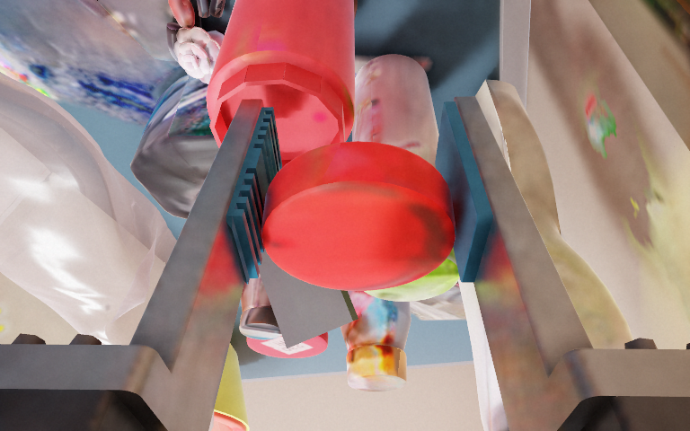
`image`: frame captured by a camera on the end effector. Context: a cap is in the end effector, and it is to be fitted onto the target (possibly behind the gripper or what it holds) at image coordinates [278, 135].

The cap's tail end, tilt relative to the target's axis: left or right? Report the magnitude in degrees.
Left, 0.8°
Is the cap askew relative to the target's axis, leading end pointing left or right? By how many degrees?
Right, 0.8°
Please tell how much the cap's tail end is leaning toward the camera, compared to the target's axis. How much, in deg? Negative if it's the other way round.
1.0
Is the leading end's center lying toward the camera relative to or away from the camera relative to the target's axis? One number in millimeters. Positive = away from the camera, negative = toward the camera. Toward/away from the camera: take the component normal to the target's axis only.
-6
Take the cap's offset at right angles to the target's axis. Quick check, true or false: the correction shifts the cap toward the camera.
False
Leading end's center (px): (357,208)
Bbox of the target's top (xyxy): [210, 79, 344, 179]
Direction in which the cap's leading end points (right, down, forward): [0.02, -0.78, 0.62]
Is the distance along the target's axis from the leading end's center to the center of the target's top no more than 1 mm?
No
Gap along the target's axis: 31 mm
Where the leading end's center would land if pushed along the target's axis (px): (356,127)
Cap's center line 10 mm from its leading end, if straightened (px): (358,240)
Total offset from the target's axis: 24 mm
